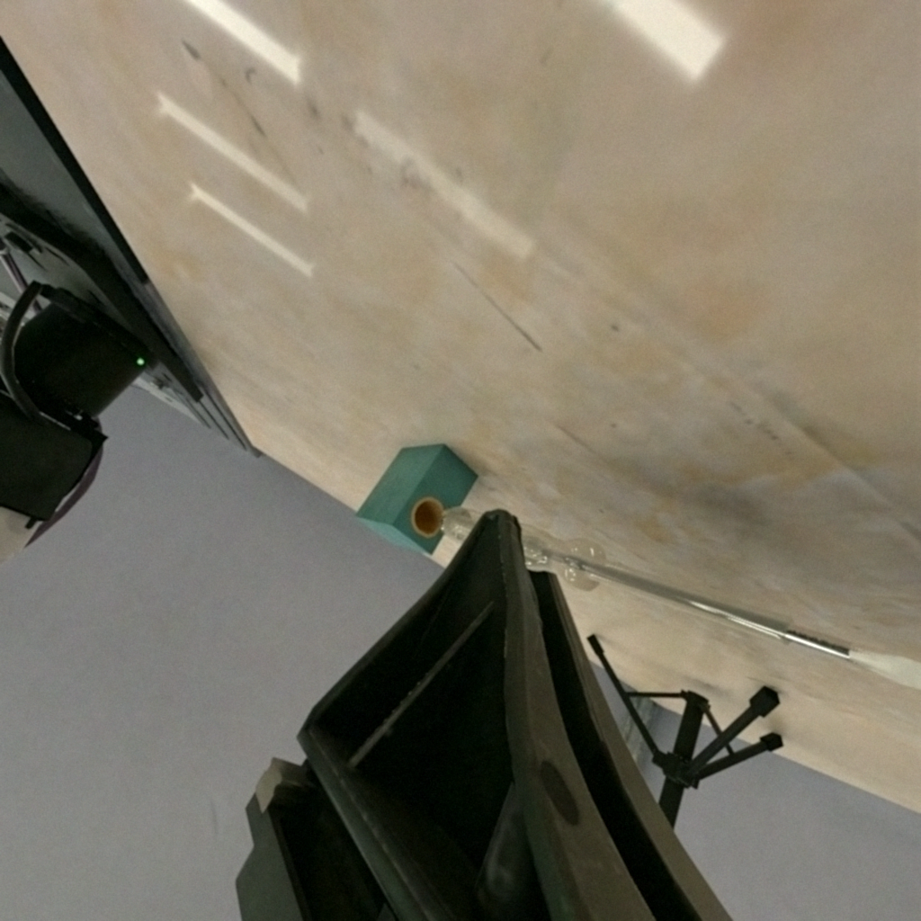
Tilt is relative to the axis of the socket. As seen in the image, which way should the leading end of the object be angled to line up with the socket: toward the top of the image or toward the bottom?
bottom

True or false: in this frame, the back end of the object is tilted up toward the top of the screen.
False

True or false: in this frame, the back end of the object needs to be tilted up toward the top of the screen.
True

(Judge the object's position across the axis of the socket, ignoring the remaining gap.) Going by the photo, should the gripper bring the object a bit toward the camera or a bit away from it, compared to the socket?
A bit away from the camera, 6.4 mm.

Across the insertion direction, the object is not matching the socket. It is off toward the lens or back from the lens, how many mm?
Toward the lens, 6.4 mm.

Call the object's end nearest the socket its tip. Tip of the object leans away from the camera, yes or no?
Yes

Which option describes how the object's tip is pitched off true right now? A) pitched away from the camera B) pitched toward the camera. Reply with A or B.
A
